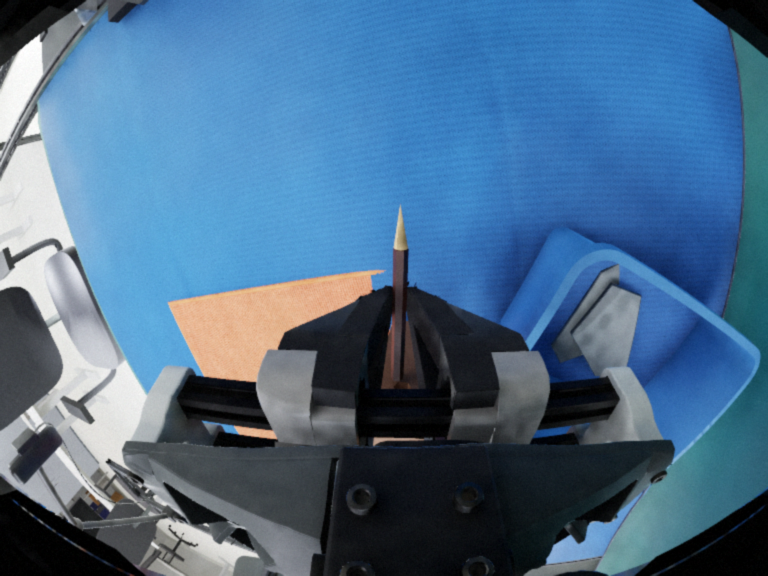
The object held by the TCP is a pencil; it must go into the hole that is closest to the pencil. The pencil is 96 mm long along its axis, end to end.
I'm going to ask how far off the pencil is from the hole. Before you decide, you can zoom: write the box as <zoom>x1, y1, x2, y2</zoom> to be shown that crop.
<zoom>350, 320, 450, 420</zoom>
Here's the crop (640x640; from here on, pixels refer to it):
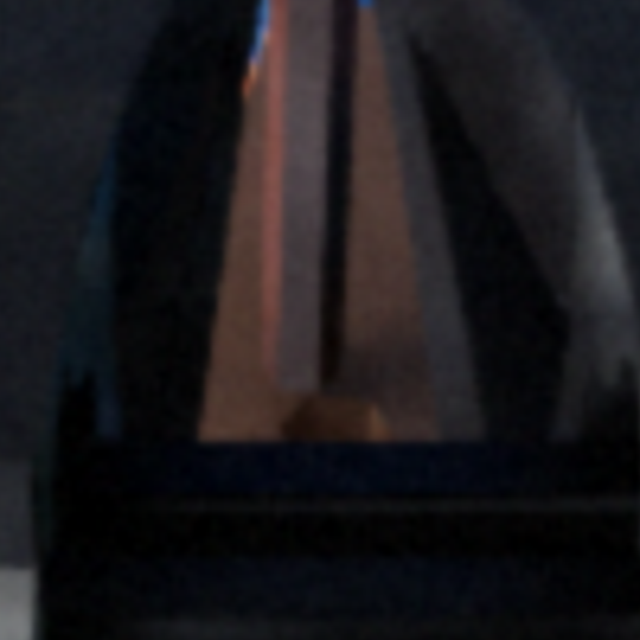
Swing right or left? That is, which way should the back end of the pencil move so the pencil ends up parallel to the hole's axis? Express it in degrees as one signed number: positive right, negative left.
1
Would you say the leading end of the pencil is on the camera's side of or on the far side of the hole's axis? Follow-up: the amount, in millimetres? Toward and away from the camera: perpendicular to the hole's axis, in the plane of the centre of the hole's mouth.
Far side, 5 mm
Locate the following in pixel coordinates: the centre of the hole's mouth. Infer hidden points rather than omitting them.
(335, 433)
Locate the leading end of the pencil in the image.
(301, 371)
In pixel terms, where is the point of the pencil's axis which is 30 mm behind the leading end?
(312, 90)
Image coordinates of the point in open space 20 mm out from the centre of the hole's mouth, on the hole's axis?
(348, 252)
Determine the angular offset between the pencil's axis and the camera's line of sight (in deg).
48 degrees
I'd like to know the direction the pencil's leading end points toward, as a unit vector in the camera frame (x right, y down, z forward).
[-0.01, 0.89, 0.45]
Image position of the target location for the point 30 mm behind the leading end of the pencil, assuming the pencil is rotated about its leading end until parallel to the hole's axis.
(316, 87)
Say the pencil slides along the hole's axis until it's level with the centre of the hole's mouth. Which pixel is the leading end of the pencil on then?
(300, 390)
